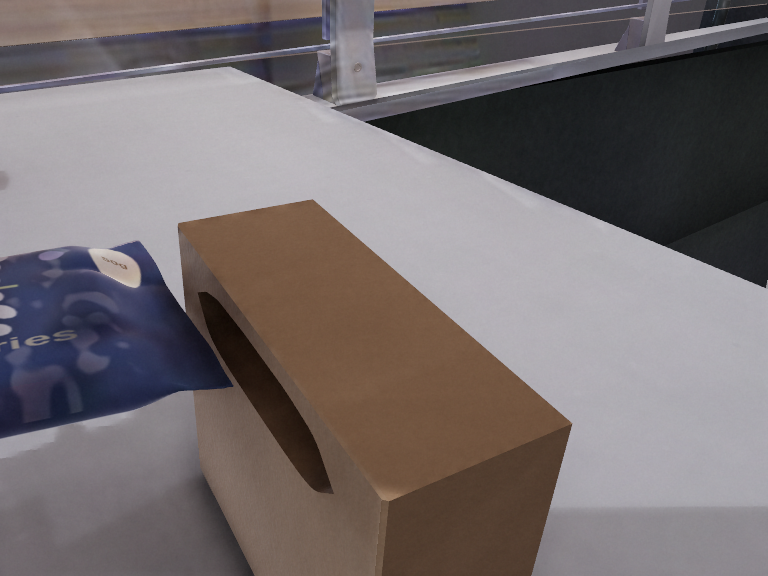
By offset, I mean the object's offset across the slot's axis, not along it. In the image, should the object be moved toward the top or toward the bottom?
Bottom
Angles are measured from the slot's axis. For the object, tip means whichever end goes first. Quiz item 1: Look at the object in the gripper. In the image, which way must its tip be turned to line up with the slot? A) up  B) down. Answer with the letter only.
A
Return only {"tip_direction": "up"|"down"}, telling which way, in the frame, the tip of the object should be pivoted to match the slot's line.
{"tip_direction": "up"}
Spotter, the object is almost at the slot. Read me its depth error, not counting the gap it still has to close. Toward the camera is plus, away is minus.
-28 mm
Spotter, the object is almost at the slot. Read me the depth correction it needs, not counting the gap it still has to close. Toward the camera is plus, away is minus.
+28 mm
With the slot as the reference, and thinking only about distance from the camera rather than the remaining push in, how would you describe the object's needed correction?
Closer to the camera
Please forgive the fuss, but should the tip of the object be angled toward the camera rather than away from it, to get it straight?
Yes
